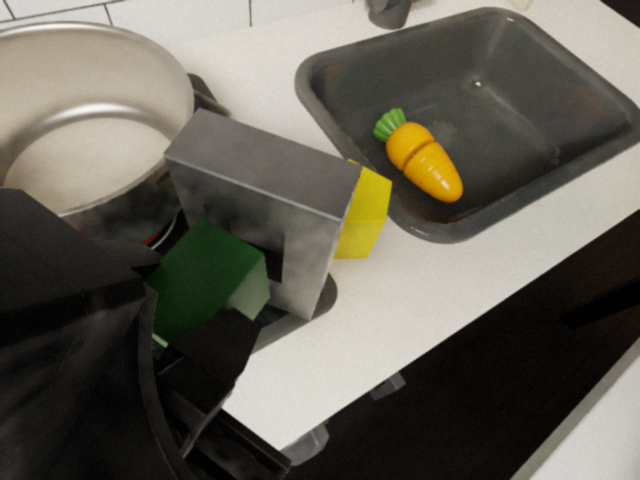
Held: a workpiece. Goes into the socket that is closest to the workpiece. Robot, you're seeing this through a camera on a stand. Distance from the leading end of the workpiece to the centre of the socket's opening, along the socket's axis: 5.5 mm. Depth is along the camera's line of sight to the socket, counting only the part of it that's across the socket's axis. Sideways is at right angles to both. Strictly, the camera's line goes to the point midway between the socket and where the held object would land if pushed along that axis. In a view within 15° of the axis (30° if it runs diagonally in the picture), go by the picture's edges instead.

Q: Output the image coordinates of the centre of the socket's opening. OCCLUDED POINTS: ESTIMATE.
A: (247, 248)

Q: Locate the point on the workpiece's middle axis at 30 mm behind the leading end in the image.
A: (184, 327)

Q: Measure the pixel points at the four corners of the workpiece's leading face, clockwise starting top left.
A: (201, 215), (264, 252), (270, 296), (220, 265)

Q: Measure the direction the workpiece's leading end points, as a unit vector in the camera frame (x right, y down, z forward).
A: [0.52, -0.73, 0.45]

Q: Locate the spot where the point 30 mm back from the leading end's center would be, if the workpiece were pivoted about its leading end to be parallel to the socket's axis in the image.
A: (199, 334)

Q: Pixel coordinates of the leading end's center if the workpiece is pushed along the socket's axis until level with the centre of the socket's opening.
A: (246, 248)

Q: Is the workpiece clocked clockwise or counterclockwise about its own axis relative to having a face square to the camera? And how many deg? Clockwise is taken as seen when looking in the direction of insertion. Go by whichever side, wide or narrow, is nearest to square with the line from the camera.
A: counterclockwise, 22.0°

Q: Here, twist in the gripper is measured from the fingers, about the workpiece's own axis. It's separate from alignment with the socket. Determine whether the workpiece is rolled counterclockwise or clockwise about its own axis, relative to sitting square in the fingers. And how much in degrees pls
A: counterclockwise, 7.0°

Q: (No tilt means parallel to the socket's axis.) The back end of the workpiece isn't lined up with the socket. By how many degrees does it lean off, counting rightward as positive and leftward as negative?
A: -10.7°

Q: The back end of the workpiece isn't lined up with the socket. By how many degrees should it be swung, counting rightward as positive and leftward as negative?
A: +10.7°
